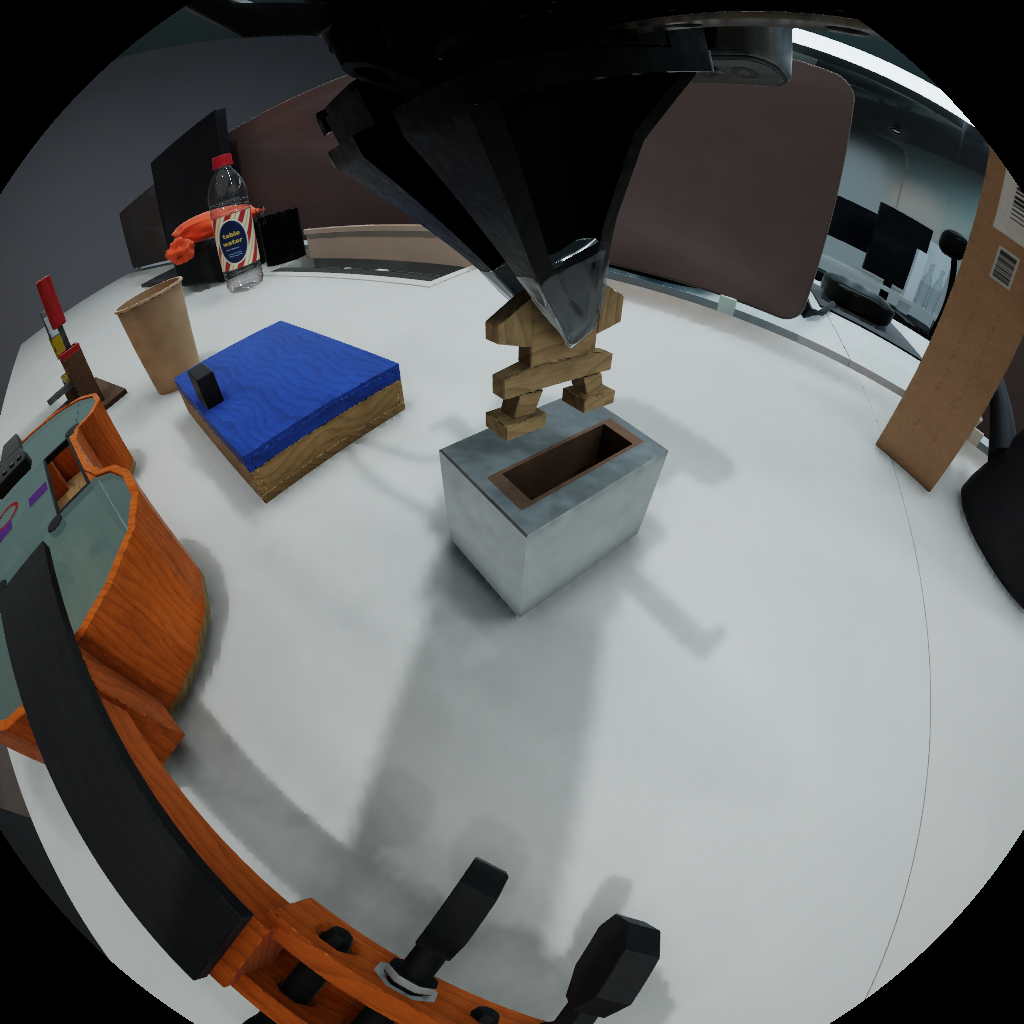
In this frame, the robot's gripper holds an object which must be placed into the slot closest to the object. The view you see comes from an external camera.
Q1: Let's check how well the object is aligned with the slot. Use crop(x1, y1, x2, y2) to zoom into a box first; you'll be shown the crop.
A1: crop(420, 330, 680, 590)
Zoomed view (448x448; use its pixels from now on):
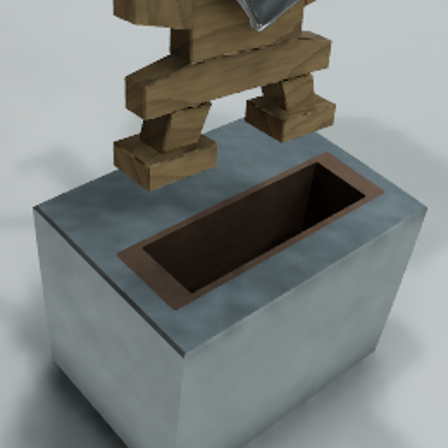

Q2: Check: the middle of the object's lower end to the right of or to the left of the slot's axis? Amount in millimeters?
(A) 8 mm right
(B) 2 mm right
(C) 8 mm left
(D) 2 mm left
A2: C

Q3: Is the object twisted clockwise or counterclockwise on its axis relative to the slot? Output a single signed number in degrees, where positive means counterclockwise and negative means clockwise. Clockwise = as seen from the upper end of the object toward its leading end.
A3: -1.9

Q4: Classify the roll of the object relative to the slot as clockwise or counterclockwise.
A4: clockwise

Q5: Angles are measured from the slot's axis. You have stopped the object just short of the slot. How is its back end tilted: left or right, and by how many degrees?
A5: Left, 1.9°

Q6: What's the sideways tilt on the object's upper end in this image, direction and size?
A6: Left, 1.9°

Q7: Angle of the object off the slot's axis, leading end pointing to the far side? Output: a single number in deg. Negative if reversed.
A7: -5.5

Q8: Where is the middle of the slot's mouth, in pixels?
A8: (262, 219)

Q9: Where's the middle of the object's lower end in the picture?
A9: (231, 143)

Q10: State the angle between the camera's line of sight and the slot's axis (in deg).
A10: 50.4 deg

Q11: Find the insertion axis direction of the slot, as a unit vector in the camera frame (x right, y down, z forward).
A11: [-0.03, 0.67, 0.74]

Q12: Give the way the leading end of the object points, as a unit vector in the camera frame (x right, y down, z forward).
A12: [-0.01, 0.74, 0.67]

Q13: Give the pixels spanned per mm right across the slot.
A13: 4.9

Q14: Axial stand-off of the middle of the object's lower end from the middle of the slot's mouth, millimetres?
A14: 18 mm

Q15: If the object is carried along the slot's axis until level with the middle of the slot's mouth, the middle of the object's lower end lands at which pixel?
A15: (223, 214)
